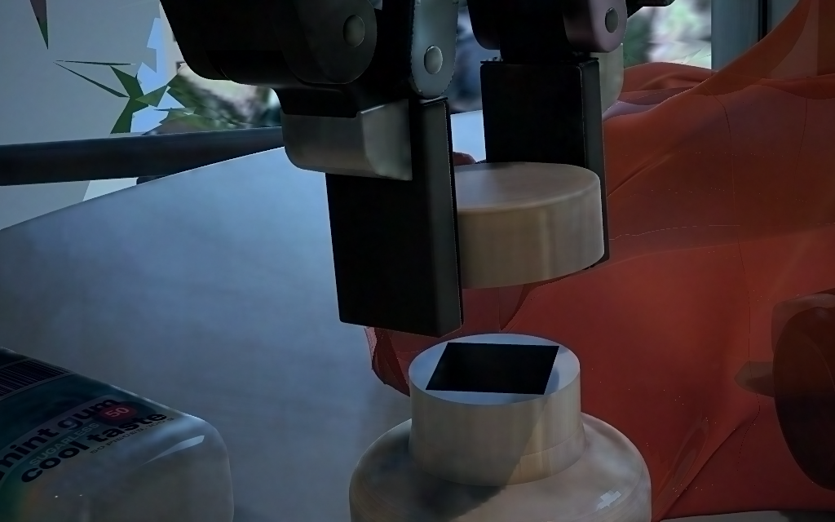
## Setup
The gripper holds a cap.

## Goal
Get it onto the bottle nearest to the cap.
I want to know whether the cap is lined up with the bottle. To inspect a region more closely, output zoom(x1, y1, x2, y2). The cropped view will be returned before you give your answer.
zoom(240, 70, 660, 490)
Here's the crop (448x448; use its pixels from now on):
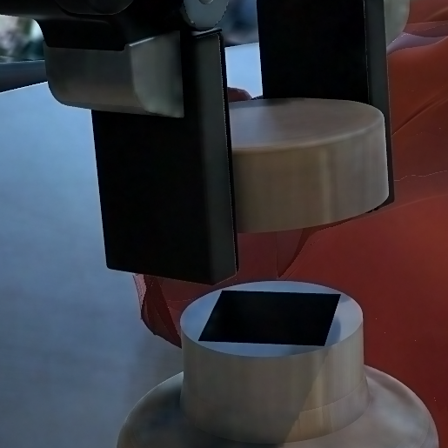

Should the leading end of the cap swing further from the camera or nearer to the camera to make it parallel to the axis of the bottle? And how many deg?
6 degrees further

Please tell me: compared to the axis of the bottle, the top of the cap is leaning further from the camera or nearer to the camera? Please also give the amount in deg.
6 degrees further

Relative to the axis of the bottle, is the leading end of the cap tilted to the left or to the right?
Right

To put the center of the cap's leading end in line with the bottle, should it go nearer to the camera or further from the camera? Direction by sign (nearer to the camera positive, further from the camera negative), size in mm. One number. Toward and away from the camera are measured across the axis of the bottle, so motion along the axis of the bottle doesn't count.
-7

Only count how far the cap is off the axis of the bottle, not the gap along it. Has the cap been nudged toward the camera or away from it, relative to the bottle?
Toward it

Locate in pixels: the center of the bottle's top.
(271, 316)

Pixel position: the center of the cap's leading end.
(265, 200)

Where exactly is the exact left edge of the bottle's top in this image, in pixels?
(178, 320)

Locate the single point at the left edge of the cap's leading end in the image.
(143, 209)

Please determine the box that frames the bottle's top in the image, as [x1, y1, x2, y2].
[180, 281, 362, 356]

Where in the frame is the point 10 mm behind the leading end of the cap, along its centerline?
(260, 139)

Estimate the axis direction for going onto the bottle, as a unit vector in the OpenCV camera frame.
[0.06, 0.94, 0.35]

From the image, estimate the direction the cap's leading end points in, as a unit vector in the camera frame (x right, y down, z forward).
[0.09, 0.97, 0.24]

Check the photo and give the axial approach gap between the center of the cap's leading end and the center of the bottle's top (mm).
24

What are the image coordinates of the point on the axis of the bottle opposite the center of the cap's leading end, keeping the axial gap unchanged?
(265, 184)

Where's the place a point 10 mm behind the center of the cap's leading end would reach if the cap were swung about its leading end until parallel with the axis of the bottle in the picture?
(263, 140)

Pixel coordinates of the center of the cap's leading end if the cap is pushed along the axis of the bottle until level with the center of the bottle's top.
(271, 335)
